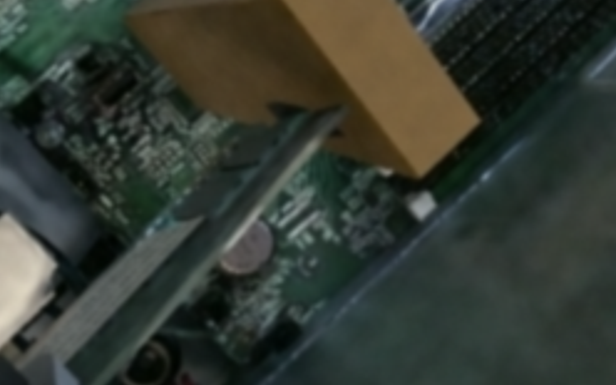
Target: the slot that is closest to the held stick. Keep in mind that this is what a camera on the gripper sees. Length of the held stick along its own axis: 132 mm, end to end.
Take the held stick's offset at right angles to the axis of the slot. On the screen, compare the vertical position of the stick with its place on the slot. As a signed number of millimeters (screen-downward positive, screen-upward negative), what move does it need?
+1.3 mm
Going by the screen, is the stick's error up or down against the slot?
The error is up on the screen.
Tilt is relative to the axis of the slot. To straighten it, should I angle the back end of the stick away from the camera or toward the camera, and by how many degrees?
Away from the camera, 20 degrees
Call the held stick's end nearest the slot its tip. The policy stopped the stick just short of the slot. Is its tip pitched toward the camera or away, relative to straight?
Its tip is pitched away from the camera.
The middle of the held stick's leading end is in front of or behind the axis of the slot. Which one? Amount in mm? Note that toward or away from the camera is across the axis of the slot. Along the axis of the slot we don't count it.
Unclear from this view: somewhere between 30.0 mm in front and 20.0 mm in front. I'd look again from closer, or from another side.
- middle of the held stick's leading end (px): (290, 119)
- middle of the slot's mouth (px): (301, 119)
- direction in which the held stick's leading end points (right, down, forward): [0.63, -0.67, 0.39]
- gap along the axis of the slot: 6.6 mm
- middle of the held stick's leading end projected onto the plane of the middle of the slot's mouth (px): (318, 93)
